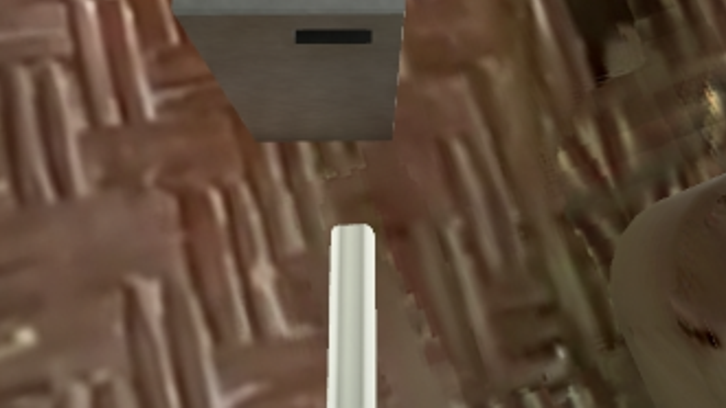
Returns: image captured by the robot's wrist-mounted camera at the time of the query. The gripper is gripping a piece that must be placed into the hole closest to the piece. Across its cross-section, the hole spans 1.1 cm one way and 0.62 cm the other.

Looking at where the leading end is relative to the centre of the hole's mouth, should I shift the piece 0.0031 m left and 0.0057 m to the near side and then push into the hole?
Not yet. Swing the piece's rear end 8.4° to the far side, pivoting on its leading end. Turn it 8.7° clockwise, as seen from its rear end. Then make that move, and push it straight in.
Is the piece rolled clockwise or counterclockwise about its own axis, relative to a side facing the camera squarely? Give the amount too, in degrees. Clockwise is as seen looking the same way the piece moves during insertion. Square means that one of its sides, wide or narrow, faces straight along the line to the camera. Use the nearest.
10.2° counterclockwise
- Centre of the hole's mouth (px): (332,36)
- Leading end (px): (353,227)
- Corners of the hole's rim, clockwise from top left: (291,29), (371,29), (372,43), (295,44)
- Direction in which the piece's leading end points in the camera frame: [-0.01, -0.87, 0.49]
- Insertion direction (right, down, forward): [-0.01, -0.94, 0.35]
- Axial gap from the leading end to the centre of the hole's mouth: 0.0253 m
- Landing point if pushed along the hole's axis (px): (354,49)
